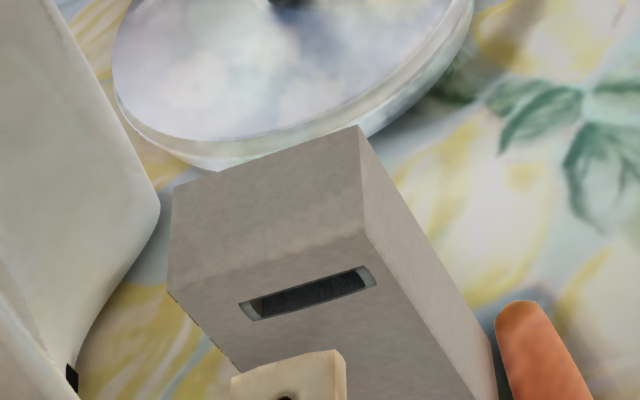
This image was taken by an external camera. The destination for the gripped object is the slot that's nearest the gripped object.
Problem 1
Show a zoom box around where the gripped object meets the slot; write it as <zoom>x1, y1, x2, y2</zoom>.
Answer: <zoom>150, 120, 430, 400</zoom>
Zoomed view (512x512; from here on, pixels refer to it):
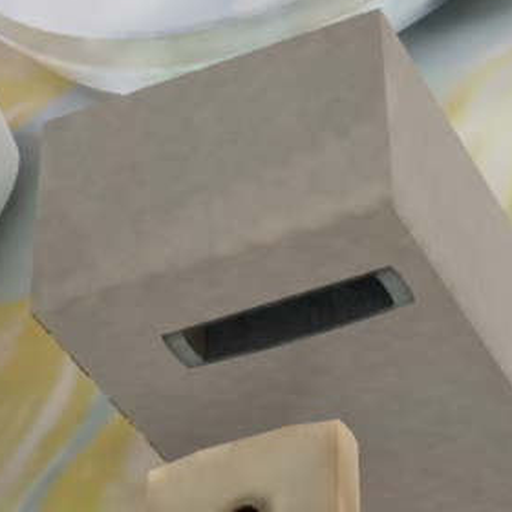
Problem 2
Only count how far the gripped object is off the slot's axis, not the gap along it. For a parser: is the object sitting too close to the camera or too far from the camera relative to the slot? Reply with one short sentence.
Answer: It is too close to the camera.
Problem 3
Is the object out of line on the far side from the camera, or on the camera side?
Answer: On the camera side, 1 mm.
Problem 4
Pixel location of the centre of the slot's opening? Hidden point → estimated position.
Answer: (288, 320)
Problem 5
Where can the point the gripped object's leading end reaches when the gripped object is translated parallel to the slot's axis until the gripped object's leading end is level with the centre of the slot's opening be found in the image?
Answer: (249, 318)
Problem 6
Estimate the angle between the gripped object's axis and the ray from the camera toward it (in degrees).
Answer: 54
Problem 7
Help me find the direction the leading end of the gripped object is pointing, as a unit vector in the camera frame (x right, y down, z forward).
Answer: [0.00, -0.72, 0.69]
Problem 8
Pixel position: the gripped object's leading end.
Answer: (251, 448)
